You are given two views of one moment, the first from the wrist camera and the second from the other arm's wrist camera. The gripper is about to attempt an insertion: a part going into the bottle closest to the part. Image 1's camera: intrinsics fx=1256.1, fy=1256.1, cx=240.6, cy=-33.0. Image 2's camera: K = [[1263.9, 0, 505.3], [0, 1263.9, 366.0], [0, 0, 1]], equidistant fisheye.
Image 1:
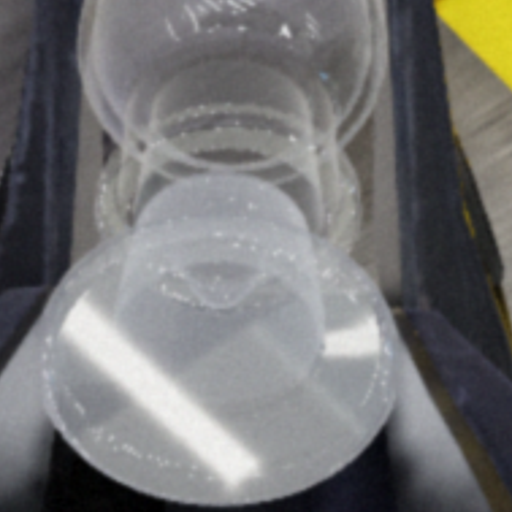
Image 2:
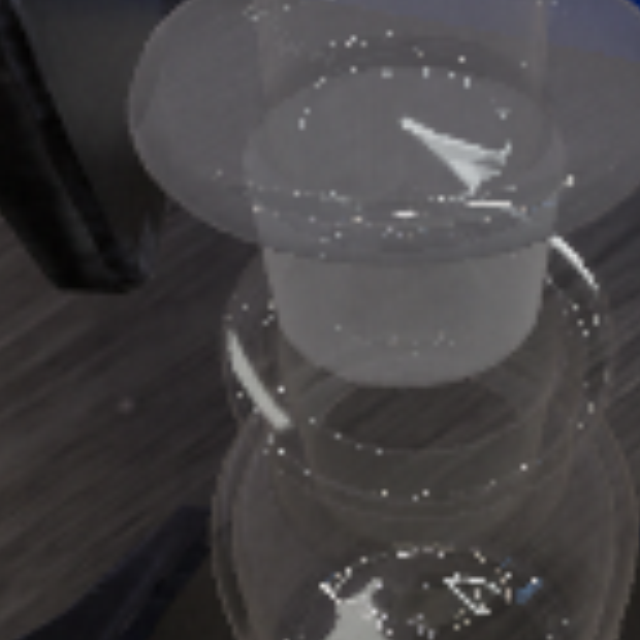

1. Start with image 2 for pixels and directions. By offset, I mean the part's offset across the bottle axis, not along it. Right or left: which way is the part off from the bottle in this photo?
It's off to the left.
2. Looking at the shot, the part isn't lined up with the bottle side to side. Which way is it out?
Left
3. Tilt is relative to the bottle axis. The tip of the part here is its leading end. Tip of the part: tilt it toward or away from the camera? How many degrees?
Away, 9.3°
